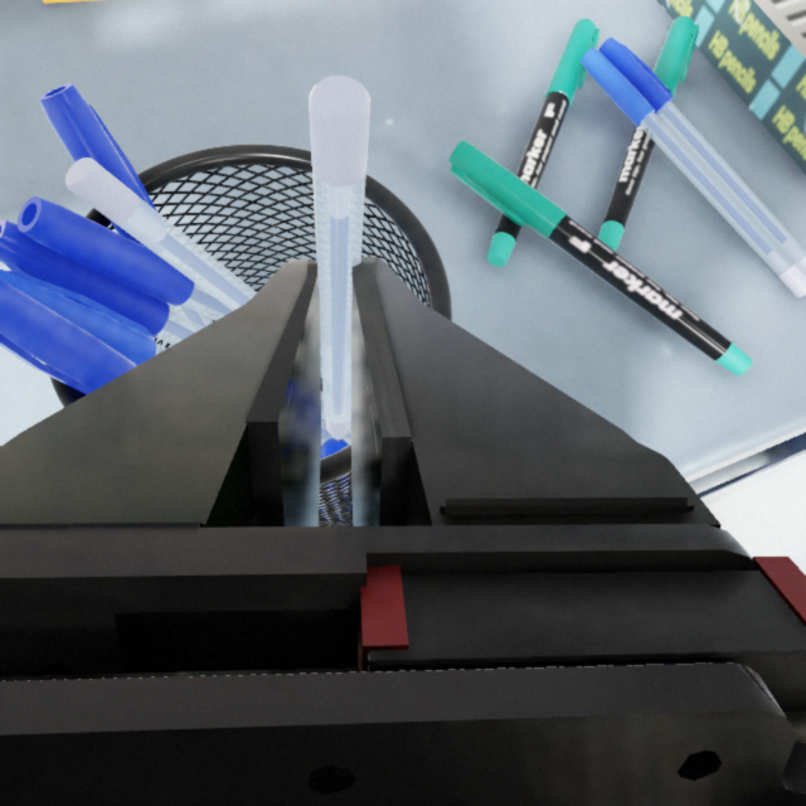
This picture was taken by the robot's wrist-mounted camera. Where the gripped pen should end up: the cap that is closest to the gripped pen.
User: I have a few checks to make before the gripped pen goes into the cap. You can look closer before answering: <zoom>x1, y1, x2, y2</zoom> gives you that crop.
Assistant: <zoom>270, 380, 400, 510</zoom>
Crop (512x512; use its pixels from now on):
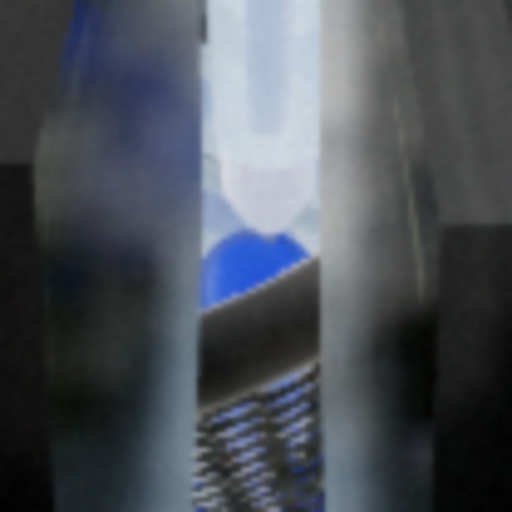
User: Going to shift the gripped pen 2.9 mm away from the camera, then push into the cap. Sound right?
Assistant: Not yet. That move goes the wrong way. Shift the gripped pen 2.9 mm toward the camera. Then guide it straight in.
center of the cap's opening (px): (257,287)
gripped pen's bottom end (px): (268,242)
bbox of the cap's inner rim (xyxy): [207, 239, 307, 336]
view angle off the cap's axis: 18.5°
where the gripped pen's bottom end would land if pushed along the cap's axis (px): (268,250)
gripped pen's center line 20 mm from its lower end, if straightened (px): (267,142)
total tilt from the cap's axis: 0.4°
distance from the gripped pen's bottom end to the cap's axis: 3.0 mm
